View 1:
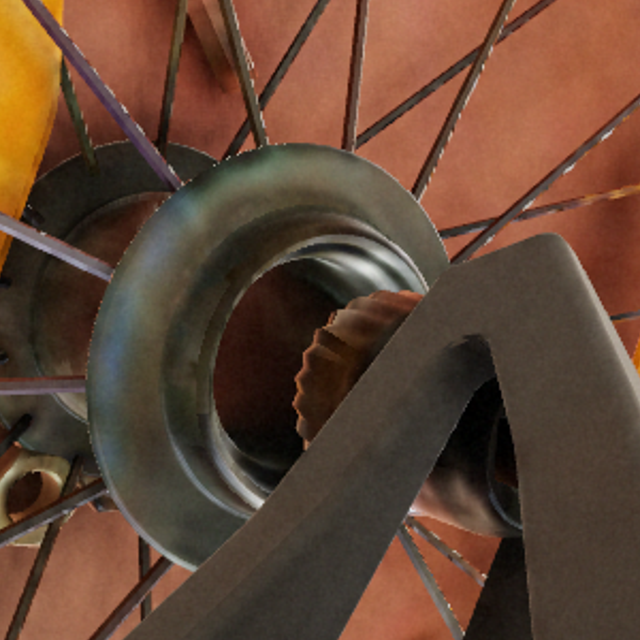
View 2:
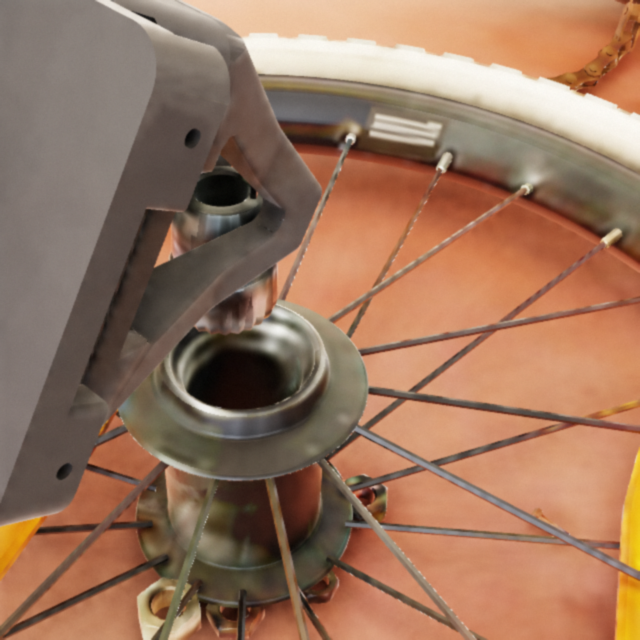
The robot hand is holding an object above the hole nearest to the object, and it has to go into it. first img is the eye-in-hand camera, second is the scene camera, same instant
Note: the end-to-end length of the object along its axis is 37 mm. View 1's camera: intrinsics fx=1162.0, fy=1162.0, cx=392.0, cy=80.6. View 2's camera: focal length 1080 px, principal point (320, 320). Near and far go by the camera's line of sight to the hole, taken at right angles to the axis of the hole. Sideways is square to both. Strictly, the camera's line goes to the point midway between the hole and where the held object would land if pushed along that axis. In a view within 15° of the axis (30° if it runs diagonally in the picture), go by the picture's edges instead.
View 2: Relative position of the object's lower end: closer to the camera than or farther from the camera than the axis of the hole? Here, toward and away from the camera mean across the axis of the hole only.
farther
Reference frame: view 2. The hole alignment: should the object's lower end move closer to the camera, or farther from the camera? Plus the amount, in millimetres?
1.3 mm closer
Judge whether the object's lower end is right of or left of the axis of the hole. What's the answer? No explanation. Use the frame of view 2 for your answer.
left
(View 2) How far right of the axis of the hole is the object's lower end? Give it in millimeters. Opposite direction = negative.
-3.8
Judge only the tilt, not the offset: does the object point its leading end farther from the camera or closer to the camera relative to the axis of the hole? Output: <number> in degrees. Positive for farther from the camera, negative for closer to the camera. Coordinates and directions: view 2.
-1
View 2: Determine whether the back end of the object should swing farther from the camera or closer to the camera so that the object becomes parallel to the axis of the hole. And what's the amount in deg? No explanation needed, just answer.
1° closer
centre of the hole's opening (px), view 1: (330, 371)
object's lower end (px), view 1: (369, 387)
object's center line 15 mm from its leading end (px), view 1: (449, 412)
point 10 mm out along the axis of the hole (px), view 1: (374, 386)
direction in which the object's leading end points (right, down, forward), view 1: [-0.59, 0.03, 0.80]
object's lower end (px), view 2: (224, 303)
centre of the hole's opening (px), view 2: (242, 352)
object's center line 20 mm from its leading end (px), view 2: (222, 231)
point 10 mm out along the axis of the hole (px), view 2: (241, 320)
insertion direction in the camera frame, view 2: [-0.04, 0.73, 0.68]
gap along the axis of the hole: 14.3 mm
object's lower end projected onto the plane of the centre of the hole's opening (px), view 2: (225, 349)
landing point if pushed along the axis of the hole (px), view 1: (306, 365)
